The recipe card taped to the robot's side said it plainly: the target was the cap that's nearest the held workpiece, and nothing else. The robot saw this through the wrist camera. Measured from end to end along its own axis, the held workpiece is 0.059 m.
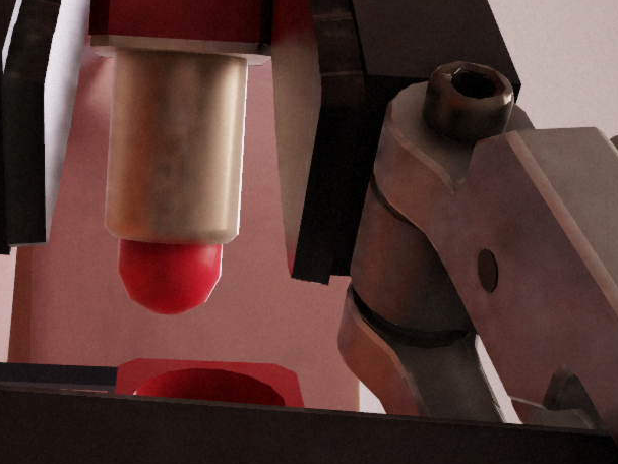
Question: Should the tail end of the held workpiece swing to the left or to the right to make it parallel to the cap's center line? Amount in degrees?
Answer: 1° left
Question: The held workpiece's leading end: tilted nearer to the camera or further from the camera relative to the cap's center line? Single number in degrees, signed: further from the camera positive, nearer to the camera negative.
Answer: -14
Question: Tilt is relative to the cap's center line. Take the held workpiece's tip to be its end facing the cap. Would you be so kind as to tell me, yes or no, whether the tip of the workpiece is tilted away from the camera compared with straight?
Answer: No
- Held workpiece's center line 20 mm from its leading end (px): (176, 138)
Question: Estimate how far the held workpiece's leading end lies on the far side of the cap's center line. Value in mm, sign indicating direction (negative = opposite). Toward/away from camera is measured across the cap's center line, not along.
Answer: 9
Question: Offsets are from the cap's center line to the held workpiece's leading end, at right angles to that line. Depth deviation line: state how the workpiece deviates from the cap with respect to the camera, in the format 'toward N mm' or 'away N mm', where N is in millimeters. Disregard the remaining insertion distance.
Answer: away 9 mm
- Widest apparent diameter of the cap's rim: 153 px
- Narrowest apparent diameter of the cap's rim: 73 px
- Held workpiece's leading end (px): (166, 311)
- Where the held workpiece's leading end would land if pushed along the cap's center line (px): (164, 363)
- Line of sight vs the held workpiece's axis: 81°
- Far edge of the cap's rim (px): (209, 368)
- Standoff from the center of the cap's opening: 6 mm
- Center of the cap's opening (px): (209, 402)
